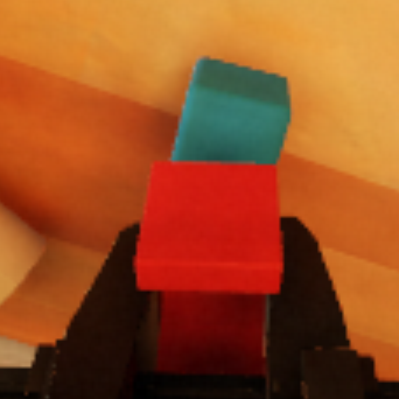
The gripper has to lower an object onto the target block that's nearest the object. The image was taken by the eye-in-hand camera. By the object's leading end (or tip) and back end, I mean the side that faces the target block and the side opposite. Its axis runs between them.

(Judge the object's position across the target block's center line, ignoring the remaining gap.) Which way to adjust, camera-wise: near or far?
Near.
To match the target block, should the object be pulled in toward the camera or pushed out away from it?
Pulled in
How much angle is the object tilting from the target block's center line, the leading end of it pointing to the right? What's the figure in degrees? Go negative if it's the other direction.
-2
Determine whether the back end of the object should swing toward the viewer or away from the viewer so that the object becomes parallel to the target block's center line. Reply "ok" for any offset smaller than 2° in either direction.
toward
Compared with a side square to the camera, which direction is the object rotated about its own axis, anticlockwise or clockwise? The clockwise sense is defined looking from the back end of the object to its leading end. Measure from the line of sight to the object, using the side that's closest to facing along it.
anticlockwise
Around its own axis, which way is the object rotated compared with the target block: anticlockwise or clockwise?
anticlockwise
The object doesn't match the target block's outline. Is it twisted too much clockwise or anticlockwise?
anticlockwise
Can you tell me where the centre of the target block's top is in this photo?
[215, 195]
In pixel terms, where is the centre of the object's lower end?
[214, 243]
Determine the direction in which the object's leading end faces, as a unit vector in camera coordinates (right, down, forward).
[0.01, -0.60, 0.80]
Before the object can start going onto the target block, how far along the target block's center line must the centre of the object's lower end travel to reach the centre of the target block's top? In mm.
14.3 mm
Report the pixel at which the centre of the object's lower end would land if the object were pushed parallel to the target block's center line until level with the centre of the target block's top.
[217, 213]
